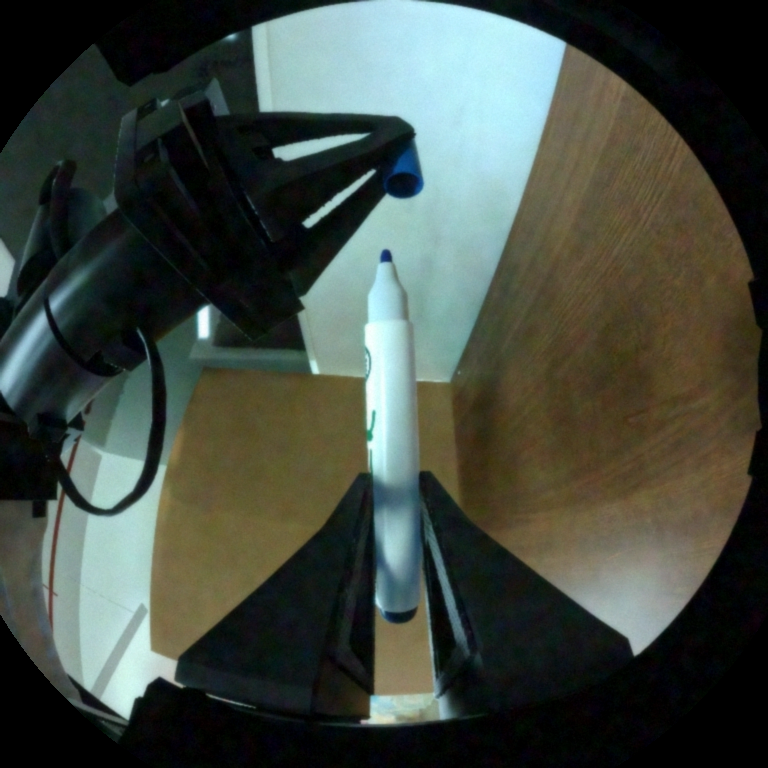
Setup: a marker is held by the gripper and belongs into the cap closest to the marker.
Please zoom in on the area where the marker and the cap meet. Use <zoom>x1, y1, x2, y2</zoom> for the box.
<zoom>260, 160, 470, 370</zoom>
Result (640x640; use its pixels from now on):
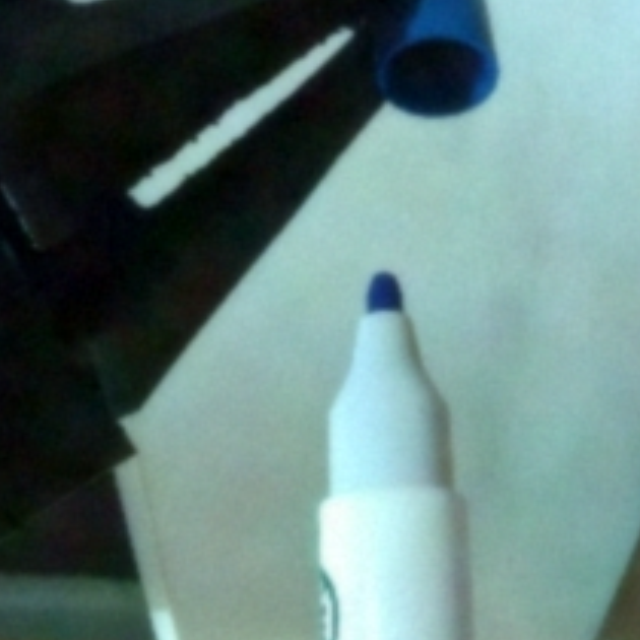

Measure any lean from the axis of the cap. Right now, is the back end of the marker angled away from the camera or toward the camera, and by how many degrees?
Away from the camera, 7 degrees

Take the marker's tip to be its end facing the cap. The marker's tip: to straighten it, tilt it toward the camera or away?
Away, by 7°.

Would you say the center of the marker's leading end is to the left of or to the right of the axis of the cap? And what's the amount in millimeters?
Left, 8 mm

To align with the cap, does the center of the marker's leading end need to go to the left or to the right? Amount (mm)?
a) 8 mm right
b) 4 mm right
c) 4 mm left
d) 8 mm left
a

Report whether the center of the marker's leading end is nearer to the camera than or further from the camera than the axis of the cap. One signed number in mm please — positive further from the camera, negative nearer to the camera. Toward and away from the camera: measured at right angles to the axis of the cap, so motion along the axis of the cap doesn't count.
4

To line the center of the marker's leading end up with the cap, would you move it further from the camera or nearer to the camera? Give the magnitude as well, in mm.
Nearer, 4 mm

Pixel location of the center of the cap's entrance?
(438, 77)

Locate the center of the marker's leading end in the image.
(383, 271)

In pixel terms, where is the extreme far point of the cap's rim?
(439, 113)

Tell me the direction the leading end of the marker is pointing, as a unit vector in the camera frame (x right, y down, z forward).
[-0.03, -1.00, 0.07]

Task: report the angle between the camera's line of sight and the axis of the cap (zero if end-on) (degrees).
42°

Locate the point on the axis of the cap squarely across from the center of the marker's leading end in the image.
(455, 246)

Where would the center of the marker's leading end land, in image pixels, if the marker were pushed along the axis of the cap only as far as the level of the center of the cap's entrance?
(375, 102)

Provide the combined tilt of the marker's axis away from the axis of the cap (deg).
7°

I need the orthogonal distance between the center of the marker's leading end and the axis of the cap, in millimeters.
9 mm
